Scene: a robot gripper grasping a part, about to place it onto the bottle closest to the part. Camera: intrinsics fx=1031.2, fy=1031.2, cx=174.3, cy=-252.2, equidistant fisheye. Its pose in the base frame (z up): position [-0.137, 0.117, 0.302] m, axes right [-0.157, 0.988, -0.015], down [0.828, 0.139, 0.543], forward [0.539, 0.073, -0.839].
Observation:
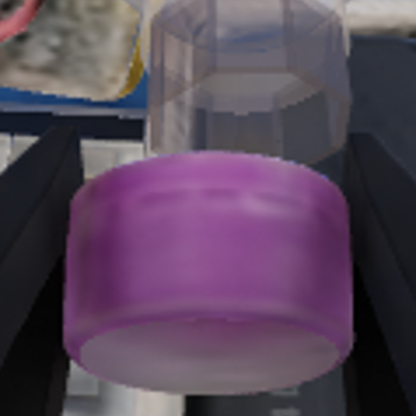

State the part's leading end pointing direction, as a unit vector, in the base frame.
[-0.09, -0.01, -1.00]
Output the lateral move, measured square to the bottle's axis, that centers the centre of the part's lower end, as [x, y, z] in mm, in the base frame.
[-1.0, 4.6, 0.0]
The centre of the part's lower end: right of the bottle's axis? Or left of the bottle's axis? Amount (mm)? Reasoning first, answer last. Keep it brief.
Leading end at (208, 216), bottle at (248, 127)
Gap along the axis ≈ 12.0 mm
Pushed straight on, it lands at (208, 129)
Its miss has a component of 40.7 px left
Scale that way ≈ 8.65 px/mm
Offset = 40.7 / 8.65 = 4.7 mm
So: left, 4.7 mm
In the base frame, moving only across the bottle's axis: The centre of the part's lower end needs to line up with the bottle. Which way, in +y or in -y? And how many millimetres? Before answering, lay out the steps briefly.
Move right ≈ 4.7 mm, along [-0.21, 0.98, 0.00]
Move away from the camera ≈ -0.1 mm, along [0.98, 0.21, 0.00]
y: 4.7 × 0.98 + -0.1 × 0.21 = 4.6 mm
So: +y, 4.6 mm
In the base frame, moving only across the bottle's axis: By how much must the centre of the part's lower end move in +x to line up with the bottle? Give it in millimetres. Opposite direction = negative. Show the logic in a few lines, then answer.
Move right ≈ 4.7 mm, along [-0.21, 0.98, 0.00]
Move away from the camera ≈ -0.1 mm, along [0.98, 0.21, 0.00]
x: 4.7 × -0.21 + -0.1 × 0.98 = -1.1 mm
So: -1.1
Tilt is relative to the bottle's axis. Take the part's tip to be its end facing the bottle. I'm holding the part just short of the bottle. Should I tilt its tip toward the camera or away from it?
Away from the camera.
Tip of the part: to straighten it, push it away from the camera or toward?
Away
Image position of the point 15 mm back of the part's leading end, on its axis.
(208, 343)
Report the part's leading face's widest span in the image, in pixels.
278 px
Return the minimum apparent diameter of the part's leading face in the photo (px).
118 px
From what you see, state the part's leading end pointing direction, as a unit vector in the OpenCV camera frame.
[0.02, -0.62, 0.79]
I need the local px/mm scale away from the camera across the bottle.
5.0
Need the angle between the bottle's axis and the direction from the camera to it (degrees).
54 deg
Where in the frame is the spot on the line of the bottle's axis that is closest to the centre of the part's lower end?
(252, 214)
